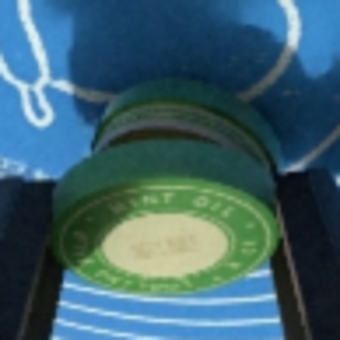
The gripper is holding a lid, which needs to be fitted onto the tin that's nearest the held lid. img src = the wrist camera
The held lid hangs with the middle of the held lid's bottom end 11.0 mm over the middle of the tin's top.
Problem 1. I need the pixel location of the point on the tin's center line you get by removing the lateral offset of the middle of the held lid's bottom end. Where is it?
(165, 232)
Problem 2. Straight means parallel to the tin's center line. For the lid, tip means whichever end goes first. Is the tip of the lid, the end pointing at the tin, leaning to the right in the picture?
No
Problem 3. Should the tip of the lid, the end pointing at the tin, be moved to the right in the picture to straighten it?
Yes
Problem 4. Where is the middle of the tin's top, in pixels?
(177, 192)
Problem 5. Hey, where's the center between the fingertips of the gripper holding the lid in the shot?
(167, 219)
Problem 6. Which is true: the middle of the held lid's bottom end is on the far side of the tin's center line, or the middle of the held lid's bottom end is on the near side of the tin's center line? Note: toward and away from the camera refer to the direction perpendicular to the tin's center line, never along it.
near side
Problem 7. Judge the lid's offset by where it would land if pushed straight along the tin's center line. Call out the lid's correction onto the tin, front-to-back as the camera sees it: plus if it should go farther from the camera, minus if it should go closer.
+8.1 mm
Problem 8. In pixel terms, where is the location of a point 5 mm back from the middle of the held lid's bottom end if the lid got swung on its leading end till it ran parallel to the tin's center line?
(159, 225)
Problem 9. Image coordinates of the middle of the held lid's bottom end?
(165, 206)
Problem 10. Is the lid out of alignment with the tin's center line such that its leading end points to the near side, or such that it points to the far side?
near side
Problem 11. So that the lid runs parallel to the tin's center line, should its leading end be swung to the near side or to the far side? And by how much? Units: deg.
6 degrees to the far side
